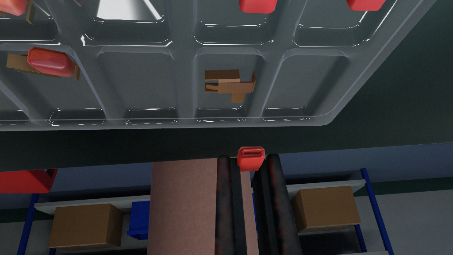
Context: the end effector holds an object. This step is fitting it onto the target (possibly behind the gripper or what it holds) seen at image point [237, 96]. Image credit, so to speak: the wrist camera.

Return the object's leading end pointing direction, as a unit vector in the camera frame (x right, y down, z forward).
[-0.05, -0.88, 0.47]
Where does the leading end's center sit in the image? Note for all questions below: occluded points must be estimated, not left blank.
(249, 153)
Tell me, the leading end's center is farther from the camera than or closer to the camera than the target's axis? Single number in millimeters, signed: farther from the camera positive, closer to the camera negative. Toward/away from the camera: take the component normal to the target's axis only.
6.3
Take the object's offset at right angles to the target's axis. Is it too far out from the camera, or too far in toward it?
Too far out from the camera, 6.3 mm.
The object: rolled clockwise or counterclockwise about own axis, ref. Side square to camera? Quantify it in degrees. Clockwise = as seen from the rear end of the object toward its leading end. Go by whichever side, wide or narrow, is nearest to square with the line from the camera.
9° clockwise
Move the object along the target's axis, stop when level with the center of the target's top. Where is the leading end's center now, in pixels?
(243, 106)
